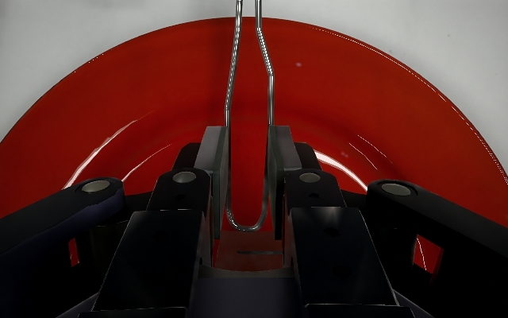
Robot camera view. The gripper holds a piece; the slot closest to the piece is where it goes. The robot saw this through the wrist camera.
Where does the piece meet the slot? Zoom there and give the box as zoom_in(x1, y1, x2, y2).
zoom_in(120, 78, 360, 318)
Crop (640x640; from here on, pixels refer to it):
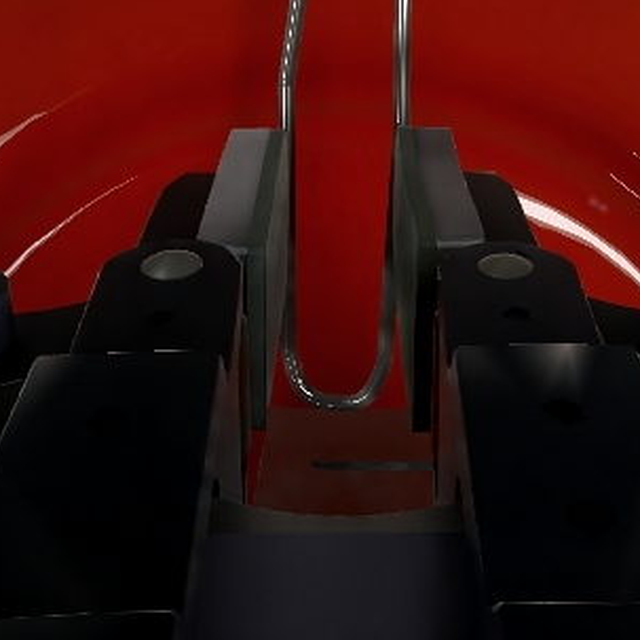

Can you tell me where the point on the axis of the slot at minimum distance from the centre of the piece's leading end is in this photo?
(377, 426)

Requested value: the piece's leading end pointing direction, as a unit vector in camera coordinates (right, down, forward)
[-0.03, 0.96, 0.26]

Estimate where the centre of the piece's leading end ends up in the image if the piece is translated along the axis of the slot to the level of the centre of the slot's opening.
(332, 447)

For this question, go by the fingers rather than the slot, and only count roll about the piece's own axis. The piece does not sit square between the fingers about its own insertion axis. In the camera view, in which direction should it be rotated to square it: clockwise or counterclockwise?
Counterclockwise

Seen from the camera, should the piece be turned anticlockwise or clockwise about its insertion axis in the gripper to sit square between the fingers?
Anticlockwise

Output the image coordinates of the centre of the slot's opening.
(376, 466)

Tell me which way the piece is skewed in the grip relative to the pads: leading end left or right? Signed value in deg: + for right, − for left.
-1.3

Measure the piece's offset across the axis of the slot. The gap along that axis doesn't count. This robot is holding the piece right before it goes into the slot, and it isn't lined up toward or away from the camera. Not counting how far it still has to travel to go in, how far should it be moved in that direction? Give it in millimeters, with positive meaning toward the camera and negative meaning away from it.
+8 mm

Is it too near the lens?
No

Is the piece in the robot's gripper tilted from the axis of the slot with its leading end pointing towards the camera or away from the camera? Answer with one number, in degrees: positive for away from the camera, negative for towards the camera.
10.0

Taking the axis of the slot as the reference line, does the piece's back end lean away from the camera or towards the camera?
towards

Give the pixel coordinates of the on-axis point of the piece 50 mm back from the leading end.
(343, 42)

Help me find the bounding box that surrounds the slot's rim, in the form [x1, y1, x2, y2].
[311, 461, 440, 470]

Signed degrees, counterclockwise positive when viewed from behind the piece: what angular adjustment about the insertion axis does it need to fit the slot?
+15.6

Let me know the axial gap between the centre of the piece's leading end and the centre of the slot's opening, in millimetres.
5 mm

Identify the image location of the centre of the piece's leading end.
(333, 409)

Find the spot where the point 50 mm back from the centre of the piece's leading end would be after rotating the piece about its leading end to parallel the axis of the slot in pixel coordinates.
(341, 41)
